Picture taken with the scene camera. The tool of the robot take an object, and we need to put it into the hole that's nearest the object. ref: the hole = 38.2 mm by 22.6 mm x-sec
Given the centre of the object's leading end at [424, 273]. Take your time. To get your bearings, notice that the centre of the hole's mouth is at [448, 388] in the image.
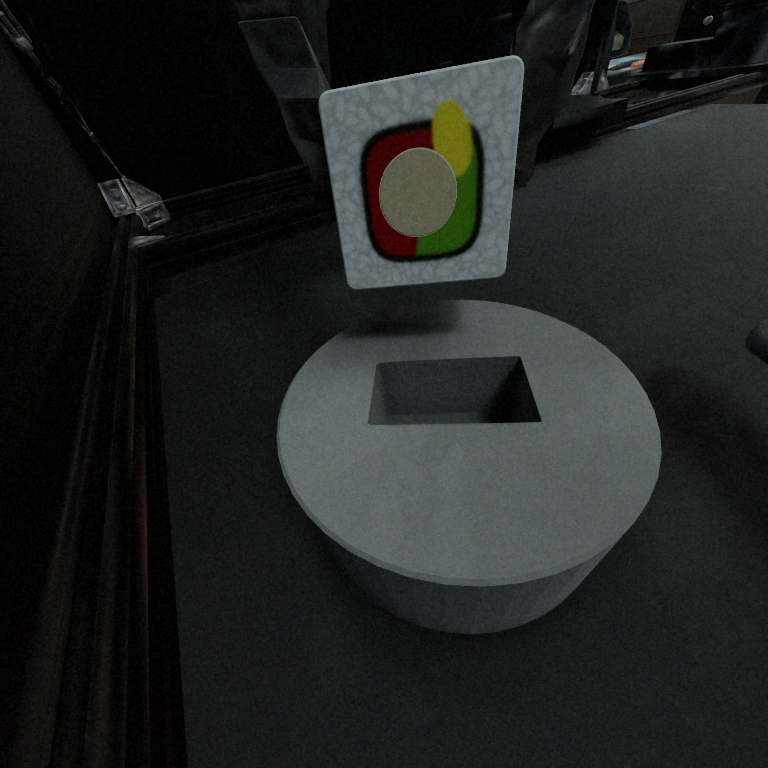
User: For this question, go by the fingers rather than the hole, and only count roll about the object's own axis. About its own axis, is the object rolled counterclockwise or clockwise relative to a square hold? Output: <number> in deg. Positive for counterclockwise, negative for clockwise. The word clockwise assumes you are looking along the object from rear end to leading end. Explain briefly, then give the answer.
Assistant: Across its leading end, its midline runs from [355, 279] to [496, 267]
Square in the fingers, that would run from [356, 279] to [496, 267]
So it's rolled about 1° counterclockwise
=> +1
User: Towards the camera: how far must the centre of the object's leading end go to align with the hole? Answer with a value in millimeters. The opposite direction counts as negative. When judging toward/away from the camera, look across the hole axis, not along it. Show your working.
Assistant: Leading end at [424, 273], hole at [448, 388]
Gap along the axis ≈ 18.9 mm
Pushed straight in, it lands at [427, 333]
Its miss has a component of 55.2 px away from the camera
Scale that way ≈ 2.33 px/mm
Offset = 55.2 / 2.33 = 23.7 mm
=> +23.7
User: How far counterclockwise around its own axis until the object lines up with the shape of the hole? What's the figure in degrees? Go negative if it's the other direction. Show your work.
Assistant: Across its leading end, its midline runs from [355, 279] to [496, 267]
Matched to the hole, that would run from [356, 279] to [496, 267]
So it's rolled about 0°
=> 0
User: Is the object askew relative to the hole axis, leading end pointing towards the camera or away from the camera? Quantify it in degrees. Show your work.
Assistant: If it were straight, the object would be seen about 64° from end-on
It's seen about 76° from end-on
Its rear end leans 76 - 64 = 12° away from the camera, so its leading end points towards the camera
=> 12° towards
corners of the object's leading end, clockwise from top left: [362, 270], [490, 258], [504, 278], [348, 291]
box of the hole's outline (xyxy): [367, 355, 542, 425]
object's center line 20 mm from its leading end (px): [419, 185]
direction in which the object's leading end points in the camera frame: [0.11, 0.84, 0.53]
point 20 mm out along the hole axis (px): [448, 319]
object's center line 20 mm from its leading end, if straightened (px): [419, 187]
